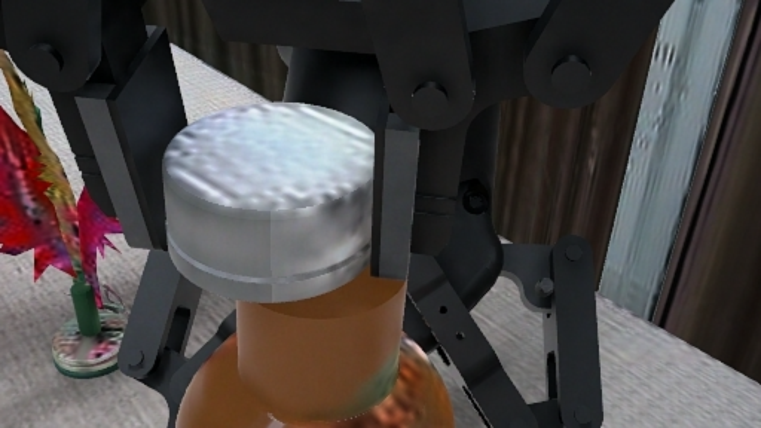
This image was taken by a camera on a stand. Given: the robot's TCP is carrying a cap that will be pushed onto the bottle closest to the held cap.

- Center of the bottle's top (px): (322, 263)
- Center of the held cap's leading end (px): (276, 233)
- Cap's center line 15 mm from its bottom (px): (273, 167)
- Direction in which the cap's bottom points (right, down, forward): [-0.04, 0.82, 0.57]
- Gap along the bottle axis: 6 mm
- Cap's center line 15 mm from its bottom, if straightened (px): (273, 164)
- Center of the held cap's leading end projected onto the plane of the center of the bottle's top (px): (277, 257)
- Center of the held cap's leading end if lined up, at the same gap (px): (322, 239)
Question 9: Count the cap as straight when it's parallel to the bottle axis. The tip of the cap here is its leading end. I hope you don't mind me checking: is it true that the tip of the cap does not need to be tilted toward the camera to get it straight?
No
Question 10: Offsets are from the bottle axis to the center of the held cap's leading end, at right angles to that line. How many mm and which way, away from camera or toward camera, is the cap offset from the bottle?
3 mm away from the camera.
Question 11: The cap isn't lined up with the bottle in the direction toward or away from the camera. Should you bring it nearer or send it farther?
Nearer
